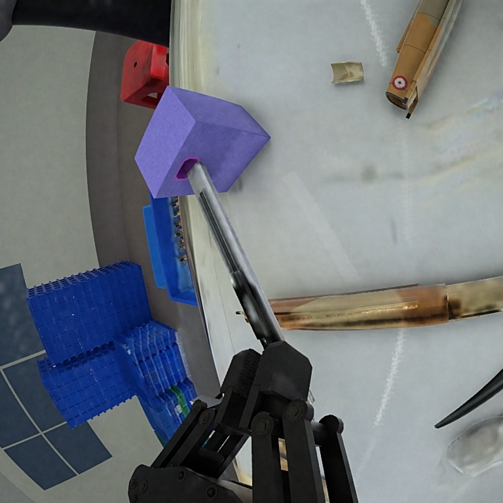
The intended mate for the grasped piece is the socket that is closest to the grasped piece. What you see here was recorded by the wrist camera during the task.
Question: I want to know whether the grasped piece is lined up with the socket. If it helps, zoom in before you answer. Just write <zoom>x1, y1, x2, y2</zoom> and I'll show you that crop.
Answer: <zoom>130, 120, 250, 240</zoom>
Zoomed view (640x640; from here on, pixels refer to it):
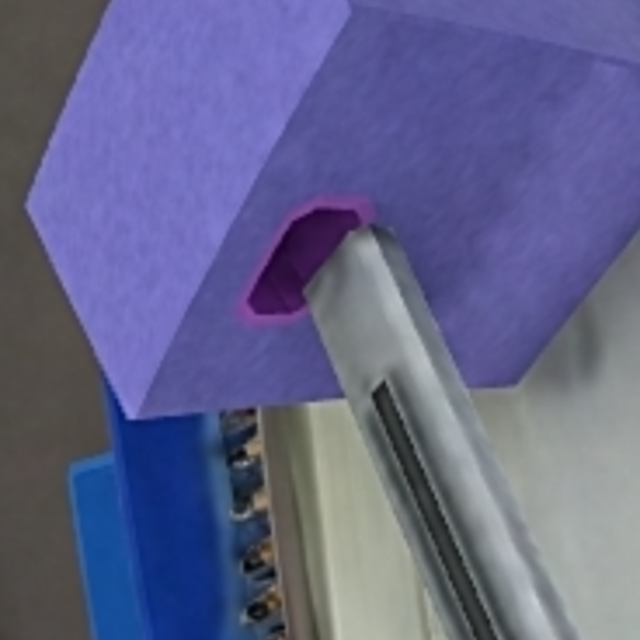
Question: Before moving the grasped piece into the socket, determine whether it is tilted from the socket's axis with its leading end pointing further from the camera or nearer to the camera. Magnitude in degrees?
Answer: nearer, 0.5 deg
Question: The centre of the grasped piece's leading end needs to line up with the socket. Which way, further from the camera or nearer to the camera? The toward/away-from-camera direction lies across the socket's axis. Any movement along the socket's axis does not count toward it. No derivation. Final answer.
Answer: further
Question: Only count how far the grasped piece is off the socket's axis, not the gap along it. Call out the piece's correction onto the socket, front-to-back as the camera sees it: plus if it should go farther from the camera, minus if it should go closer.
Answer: +2 mm
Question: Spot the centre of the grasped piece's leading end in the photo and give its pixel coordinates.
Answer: [348, 264]
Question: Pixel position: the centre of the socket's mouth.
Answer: [303, 262]
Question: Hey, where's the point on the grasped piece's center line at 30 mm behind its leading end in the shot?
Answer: [480, 567]
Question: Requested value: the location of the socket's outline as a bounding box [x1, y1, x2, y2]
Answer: [247, 207, 362, 314]
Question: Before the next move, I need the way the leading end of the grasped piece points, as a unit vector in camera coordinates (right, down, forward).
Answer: [-0.42, -0.89, 0.19]
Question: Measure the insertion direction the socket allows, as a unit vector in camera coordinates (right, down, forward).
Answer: [-0.54, -0.82, 0.20]
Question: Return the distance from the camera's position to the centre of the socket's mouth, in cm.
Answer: 11.9 cm
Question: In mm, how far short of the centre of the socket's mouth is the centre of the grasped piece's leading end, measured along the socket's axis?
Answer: 5 mm
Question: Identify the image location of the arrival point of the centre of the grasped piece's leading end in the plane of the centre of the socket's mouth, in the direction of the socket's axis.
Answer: [325, 228]
